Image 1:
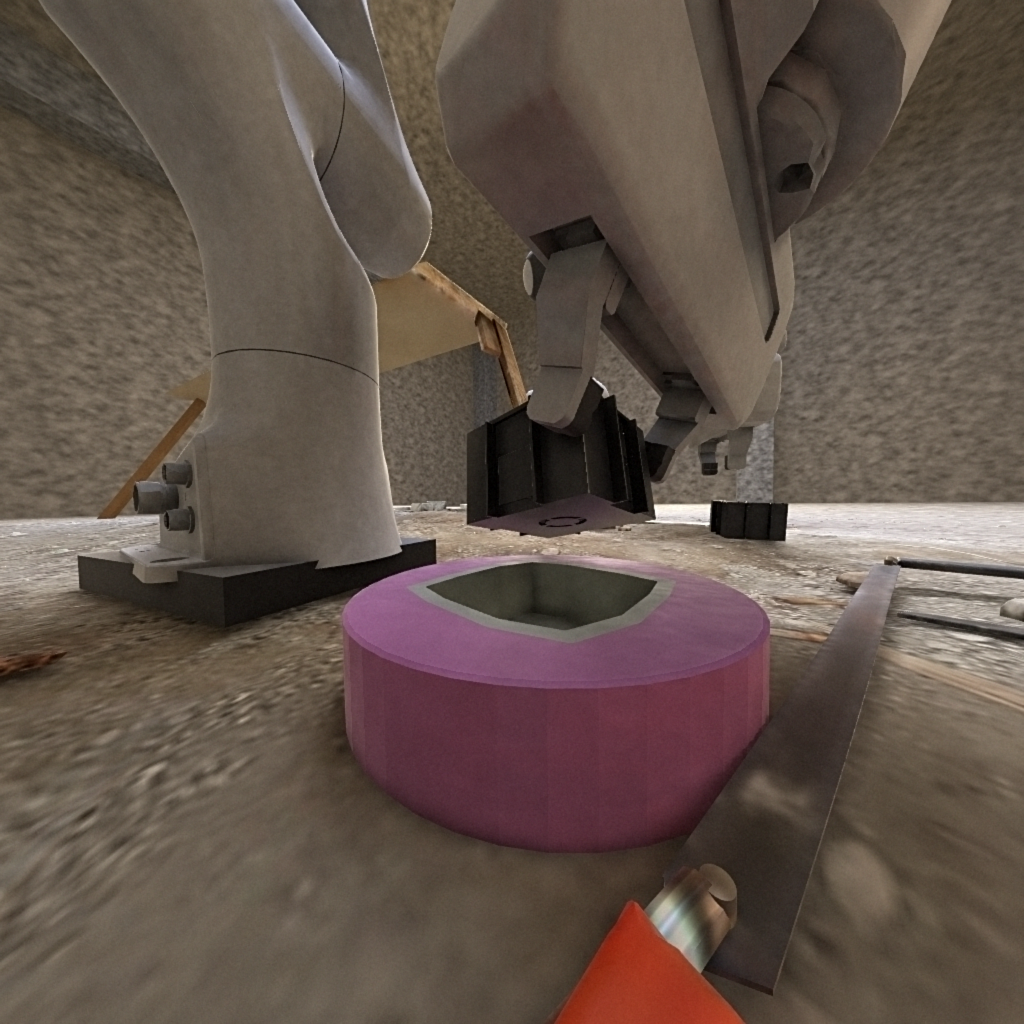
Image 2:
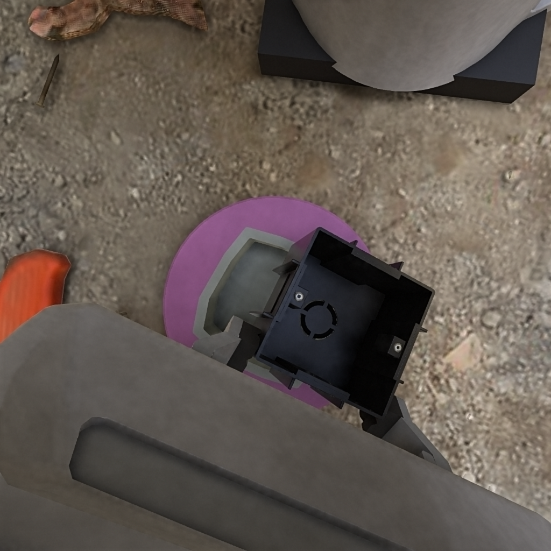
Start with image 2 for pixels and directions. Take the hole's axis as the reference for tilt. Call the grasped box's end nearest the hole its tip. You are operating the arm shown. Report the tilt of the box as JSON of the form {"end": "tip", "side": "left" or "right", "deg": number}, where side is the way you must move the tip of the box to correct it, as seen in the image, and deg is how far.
{"end": "tip", "side": "right", "deg": 15.2}
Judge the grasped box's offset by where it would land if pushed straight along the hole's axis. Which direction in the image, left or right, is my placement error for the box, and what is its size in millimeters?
Right, 27.5 mm
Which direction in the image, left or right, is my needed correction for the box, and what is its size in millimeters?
Left, 27.5 mm
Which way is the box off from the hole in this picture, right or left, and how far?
Right, 27.5 mm
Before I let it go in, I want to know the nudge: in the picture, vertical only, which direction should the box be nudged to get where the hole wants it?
Up
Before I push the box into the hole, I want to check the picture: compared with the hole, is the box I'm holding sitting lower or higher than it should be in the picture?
lower
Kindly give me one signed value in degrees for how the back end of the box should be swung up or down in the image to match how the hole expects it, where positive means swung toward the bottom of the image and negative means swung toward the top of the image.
+5.5°
